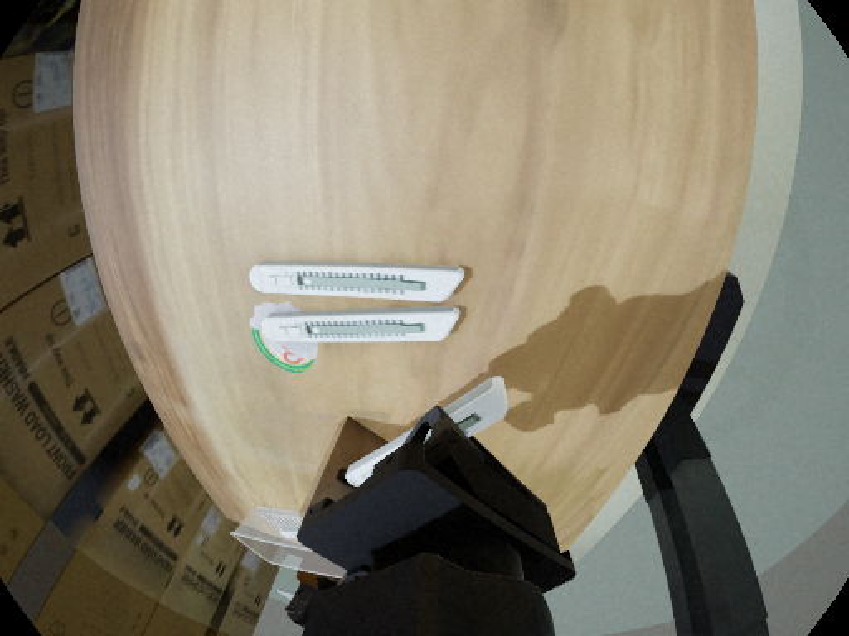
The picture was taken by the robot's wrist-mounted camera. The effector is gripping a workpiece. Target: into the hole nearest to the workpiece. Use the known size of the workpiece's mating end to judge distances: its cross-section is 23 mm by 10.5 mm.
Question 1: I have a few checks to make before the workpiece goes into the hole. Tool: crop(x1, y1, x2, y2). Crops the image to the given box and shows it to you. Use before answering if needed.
crop(280, 390, 450, 560)
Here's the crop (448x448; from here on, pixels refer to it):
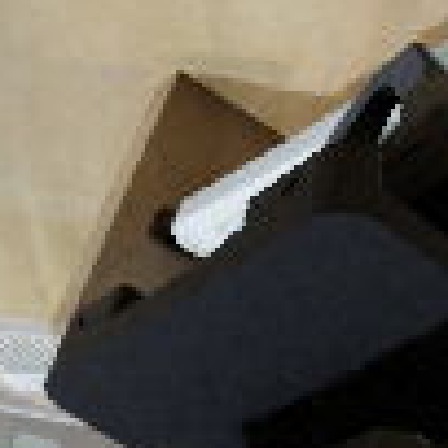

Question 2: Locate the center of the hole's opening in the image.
[188, 239]

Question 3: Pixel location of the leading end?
[193, 237]

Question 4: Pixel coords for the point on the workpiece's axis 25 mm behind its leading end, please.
[239, 214]

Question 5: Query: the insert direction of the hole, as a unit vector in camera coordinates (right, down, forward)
[-0.63, 0.63, 0.46]

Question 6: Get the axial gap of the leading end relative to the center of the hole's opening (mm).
6.1 mm

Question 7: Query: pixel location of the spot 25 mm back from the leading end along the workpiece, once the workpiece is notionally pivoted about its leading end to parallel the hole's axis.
[236, 210]

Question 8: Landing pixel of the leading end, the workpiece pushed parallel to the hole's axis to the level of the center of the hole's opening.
[183, 243]

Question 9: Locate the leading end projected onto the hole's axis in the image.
[198, 233]

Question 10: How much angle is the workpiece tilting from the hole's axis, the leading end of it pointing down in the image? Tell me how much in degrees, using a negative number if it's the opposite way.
-3
